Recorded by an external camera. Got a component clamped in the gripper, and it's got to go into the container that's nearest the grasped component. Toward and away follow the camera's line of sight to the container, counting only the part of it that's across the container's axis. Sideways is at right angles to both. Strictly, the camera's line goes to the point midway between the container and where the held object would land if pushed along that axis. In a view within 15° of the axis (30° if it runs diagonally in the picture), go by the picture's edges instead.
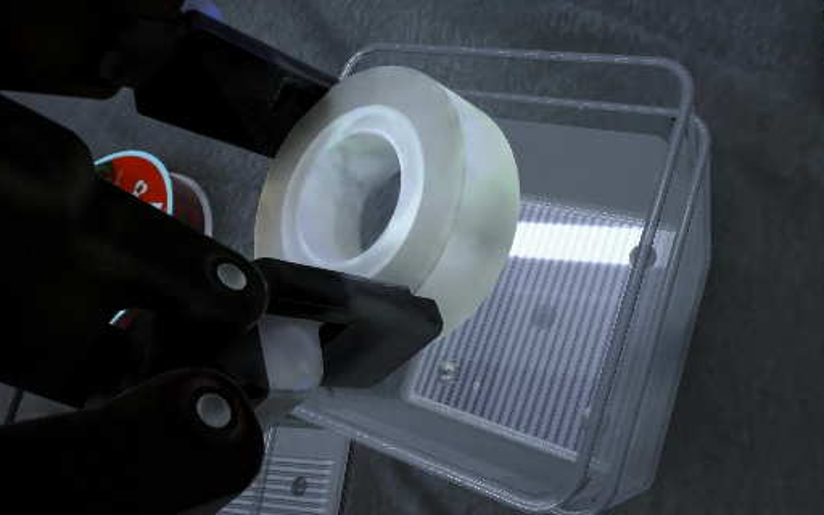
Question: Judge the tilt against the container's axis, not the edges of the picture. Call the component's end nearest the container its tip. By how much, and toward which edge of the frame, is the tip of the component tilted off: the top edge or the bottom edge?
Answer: 11° toward the top edge

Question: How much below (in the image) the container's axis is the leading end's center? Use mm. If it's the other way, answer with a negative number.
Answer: +2.3

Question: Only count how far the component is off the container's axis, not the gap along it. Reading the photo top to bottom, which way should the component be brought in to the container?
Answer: Toward the top

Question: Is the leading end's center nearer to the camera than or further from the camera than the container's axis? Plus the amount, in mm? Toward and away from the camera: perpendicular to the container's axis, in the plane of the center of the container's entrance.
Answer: nearer, 7.6 mm

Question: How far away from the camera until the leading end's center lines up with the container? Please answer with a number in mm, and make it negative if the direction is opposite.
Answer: +7.6

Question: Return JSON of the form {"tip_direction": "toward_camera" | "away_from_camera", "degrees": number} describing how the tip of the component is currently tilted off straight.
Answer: {"tip_direction": "toward_camera", "degrees": 4}

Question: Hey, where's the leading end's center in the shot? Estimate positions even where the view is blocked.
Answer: (410, 220)

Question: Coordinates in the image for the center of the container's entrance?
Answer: (436, 227)

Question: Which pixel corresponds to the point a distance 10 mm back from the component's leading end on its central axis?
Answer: (378, 207)

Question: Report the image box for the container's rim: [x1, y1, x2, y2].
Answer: [210, 46, 691, 513]

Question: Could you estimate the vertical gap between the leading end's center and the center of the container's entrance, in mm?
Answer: 18.5 mm

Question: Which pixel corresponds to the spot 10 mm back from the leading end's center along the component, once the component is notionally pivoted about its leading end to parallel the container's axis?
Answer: (386, 201)

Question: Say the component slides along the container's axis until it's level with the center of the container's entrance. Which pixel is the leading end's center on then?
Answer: (450, 252)
